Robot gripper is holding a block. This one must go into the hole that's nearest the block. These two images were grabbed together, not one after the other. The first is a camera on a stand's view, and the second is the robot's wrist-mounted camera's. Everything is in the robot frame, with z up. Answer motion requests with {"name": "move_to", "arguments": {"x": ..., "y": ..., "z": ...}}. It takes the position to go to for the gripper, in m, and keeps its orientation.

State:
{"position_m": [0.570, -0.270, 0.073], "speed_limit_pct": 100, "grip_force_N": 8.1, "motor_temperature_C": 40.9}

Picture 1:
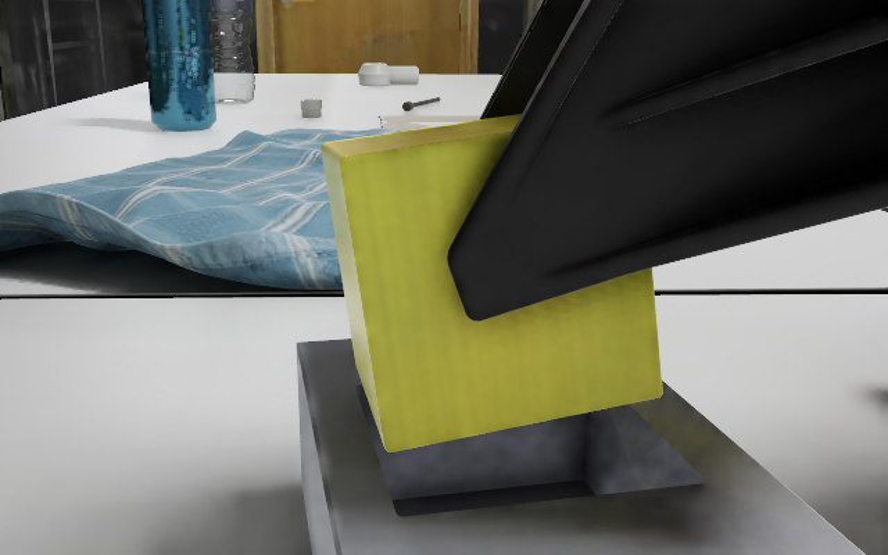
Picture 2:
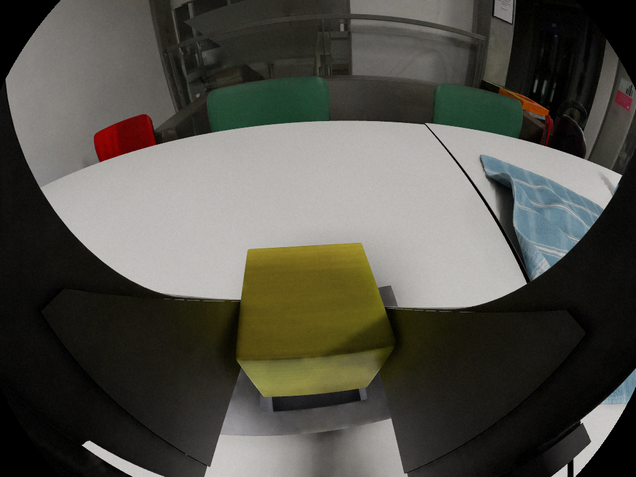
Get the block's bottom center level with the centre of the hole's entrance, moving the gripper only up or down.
{"name": "move_to", "arguments": {"x": 0.570, "y": -0.270, "z": 0.064}}
